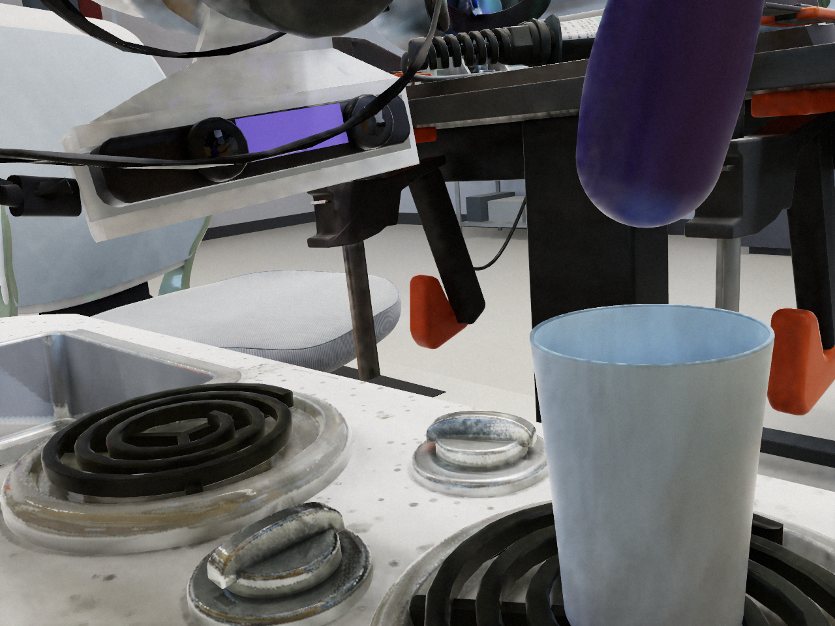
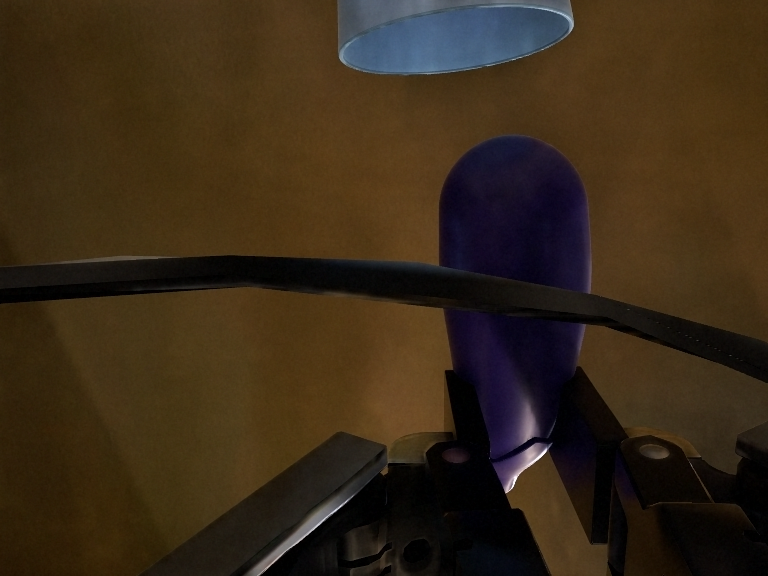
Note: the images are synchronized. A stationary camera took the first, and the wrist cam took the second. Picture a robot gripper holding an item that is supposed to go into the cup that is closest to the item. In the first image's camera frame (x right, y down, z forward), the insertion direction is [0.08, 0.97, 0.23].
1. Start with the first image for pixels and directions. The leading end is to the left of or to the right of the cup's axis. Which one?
Left
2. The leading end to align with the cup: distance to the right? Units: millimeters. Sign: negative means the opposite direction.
2.3
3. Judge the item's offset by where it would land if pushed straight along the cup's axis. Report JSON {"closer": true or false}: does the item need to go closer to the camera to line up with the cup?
{"closer": true}
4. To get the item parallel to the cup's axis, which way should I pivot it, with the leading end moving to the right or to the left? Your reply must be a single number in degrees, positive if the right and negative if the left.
14
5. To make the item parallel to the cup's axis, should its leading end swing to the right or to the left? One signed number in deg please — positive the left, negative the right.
-14
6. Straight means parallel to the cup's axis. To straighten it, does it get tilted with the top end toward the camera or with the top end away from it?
Top away
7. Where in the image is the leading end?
(633, 222)
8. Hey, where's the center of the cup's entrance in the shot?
(646, 330)
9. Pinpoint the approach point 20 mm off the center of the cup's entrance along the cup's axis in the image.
(645, 234)
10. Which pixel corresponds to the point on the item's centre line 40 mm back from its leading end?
(684, 29)
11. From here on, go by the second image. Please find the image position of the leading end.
(509, 136)
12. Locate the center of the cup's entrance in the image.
(454, 45)
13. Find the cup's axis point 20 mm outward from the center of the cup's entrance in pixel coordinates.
(464, 141)
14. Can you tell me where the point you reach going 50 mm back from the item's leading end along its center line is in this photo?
(513, 360)
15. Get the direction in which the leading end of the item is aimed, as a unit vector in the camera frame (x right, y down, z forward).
[-0.08, -0.92, -0.37]
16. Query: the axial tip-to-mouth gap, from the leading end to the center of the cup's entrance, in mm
21.0 mm
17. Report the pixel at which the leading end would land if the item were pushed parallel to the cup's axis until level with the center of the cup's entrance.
(498, 28)
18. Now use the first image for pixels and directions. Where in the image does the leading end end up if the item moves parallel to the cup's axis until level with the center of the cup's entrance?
(635, 316)
